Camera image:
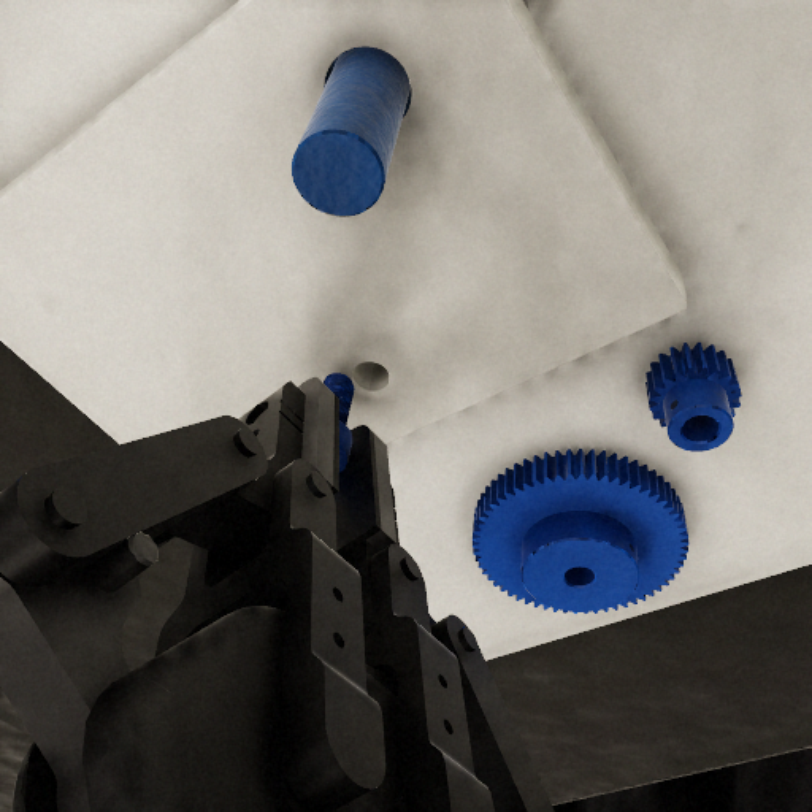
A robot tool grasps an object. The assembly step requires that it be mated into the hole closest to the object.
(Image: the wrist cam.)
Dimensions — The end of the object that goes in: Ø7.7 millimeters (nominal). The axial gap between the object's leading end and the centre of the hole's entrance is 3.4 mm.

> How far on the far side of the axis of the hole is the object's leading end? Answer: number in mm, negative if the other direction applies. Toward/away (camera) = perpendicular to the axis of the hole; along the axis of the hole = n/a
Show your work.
Leading end at [339, 385], hole at [370, 377]
Gap along the axis ≈ 3.4 mm
Pushed straight in, it lands at [341, 376]
Its miss has a component of 6.3 px away from the camera
Scale that way ≈ 3.09 px/mm
Offset = 6.3 / 3.09 = 2.0 mm
Final answer: 2.0
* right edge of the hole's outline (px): [388, 381]
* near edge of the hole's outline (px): [374, 363]
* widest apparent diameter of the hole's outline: 36 px
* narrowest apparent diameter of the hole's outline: 28 px
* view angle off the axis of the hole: 40°
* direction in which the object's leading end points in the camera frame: [0.10, -0.63, 0.77]
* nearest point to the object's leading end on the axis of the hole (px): [369, 386]
